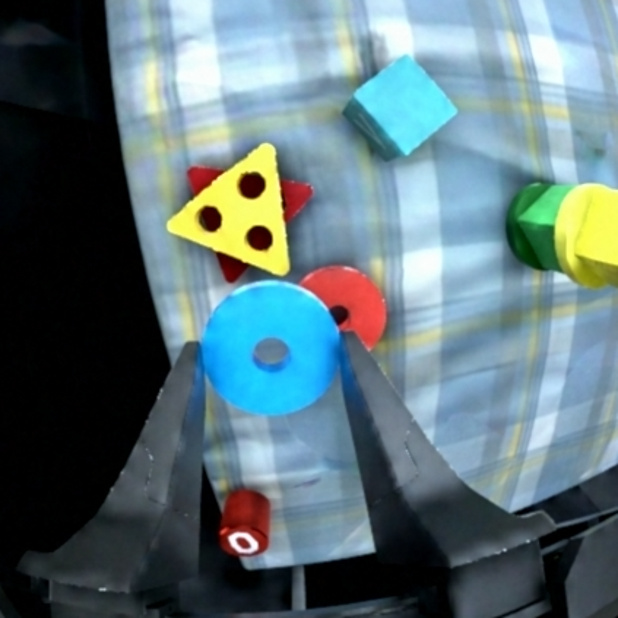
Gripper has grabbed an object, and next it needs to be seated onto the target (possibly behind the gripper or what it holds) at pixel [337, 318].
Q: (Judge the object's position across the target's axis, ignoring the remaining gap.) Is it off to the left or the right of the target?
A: left

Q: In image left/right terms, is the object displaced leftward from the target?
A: Yes

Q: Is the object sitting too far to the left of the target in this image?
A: Yes

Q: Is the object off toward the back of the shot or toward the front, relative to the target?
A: Toward the front

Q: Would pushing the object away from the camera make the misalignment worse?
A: No
